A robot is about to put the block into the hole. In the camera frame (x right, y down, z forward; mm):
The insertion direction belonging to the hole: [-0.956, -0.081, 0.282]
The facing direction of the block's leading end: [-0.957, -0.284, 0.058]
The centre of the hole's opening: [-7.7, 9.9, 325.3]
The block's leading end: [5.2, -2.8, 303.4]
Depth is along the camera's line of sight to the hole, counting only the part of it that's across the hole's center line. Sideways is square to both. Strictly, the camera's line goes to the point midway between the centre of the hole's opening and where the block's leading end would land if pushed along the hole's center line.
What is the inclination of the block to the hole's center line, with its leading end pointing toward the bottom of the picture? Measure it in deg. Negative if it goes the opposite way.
-12

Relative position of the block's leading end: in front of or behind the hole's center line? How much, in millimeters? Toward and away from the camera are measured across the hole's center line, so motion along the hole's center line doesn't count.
17.9 mm in front

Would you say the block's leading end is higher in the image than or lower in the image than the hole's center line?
higher

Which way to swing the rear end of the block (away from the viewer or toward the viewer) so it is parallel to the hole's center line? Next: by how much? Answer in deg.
13° toward
